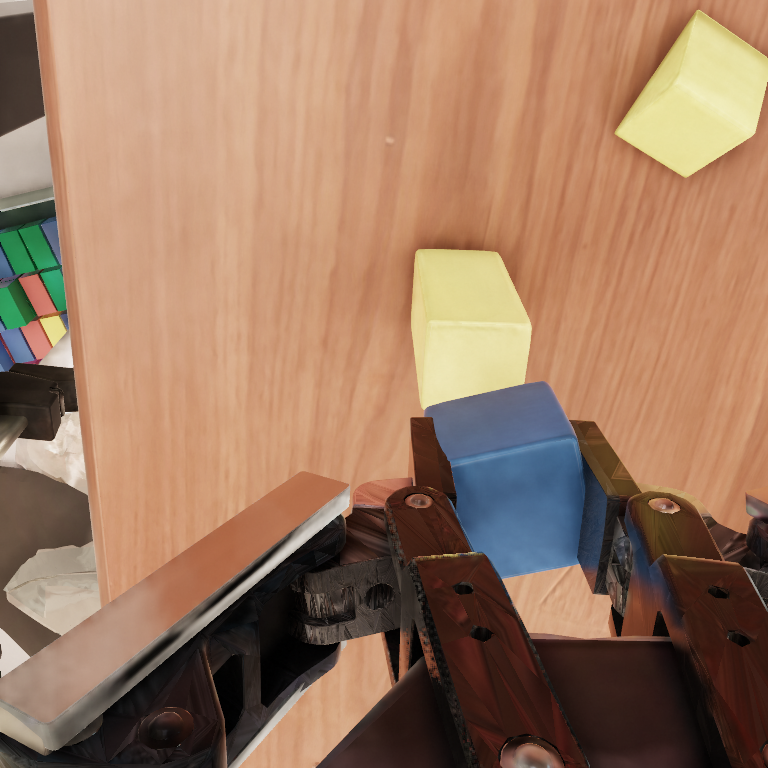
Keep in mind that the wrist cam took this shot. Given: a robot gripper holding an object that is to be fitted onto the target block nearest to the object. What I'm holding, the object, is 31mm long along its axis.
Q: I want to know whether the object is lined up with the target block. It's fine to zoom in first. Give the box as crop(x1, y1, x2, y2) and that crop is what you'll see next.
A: crop(300, 240, 650, 590)
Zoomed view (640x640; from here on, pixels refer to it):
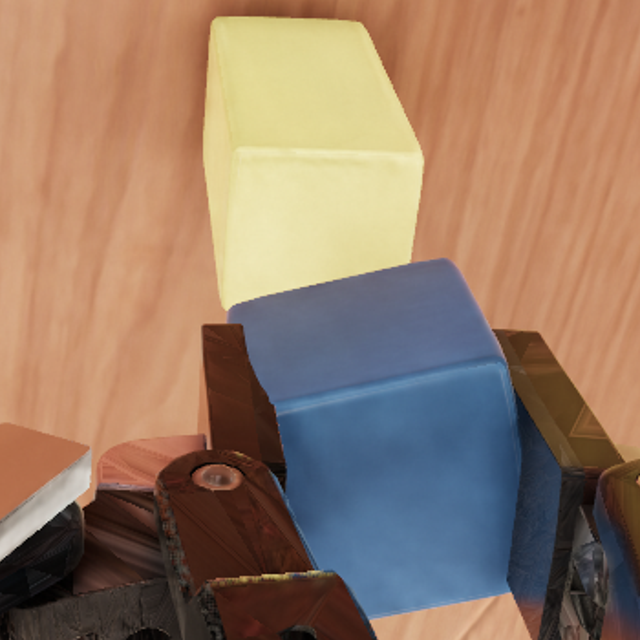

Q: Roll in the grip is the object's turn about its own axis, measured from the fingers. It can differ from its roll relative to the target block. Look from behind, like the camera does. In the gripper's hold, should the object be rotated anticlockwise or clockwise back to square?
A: It should be rotated clockwise by 15 degrees.

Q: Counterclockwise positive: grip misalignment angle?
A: +15°

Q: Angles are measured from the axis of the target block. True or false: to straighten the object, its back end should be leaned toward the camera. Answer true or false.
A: false

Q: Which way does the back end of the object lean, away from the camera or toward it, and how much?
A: Toward the camera, 8 degrees.

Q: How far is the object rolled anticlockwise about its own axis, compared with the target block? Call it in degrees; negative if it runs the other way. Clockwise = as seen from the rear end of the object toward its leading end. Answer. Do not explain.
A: +16

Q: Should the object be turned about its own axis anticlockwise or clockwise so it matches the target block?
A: clockwise
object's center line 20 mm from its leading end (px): (378, 456)

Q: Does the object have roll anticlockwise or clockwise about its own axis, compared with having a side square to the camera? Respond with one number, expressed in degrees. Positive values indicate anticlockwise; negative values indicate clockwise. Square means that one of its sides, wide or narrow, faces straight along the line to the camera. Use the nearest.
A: -4
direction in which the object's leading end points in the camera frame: [0.01, -0.38, 0.93]
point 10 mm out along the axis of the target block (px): (329, 271)
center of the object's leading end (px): (356, 378)

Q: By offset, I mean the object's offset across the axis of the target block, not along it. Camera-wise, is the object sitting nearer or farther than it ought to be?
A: farther
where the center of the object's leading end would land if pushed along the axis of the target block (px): (323, 252)
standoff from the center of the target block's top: 34 mm
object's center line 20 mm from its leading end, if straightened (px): (381, 475)
